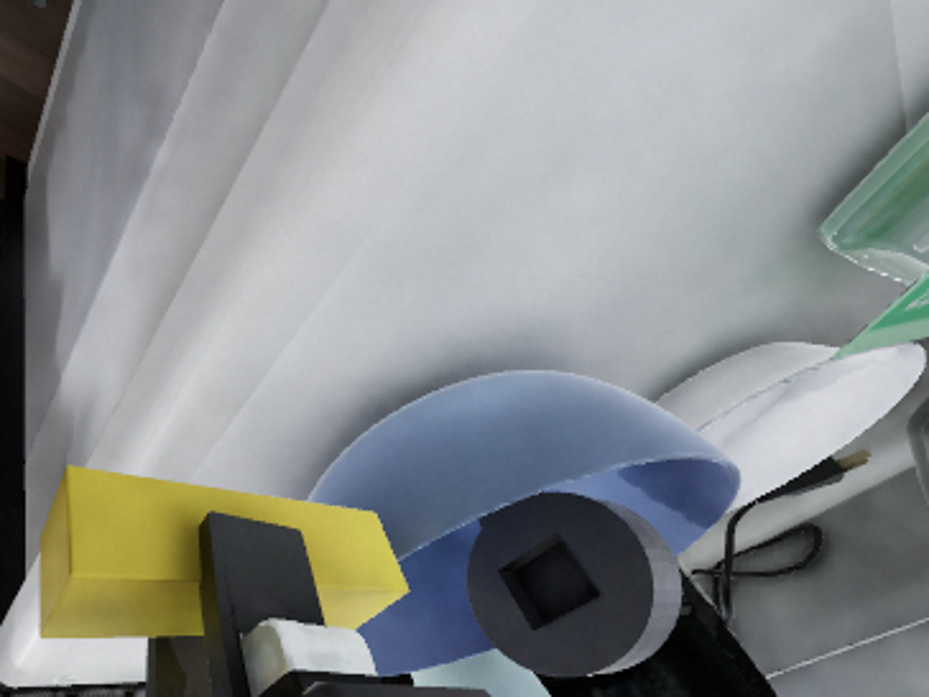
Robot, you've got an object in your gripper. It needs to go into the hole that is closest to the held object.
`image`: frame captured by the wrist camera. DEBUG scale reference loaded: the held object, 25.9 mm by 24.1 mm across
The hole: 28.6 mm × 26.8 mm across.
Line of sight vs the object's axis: 47°

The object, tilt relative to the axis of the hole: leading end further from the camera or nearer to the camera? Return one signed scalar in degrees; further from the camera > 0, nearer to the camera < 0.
0

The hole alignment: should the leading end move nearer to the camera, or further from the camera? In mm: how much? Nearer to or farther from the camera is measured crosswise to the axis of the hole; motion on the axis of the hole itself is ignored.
Further, 4 mm

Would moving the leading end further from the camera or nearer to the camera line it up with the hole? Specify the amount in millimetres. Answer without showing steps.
Further, 4 mm

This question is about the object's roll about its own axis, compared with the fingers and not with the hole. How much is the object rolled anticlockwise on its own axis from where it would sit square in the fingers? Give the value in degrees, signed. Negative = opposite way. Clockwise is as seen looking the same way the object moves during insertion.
-2
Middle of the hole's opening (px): [545, 582]
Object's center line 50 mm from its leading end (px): [195, 563]
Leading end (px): [361, 574]
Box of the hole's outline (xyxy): [497, 531, 601, 631]
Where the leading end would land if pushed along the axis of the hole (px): [555, 582]
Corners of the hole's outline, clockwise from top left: [497, 571], [557, 531], [601, 595], [533, 631]

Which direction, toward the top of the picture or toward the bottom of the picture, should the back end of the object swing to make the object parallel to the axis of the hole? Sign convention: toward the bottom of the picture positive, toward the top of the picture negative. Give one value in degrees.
1
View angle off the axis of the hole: 29°

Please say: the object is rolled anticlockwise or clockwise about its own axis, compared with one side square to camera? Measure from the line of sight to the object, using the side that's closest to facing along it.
Anticlockwise
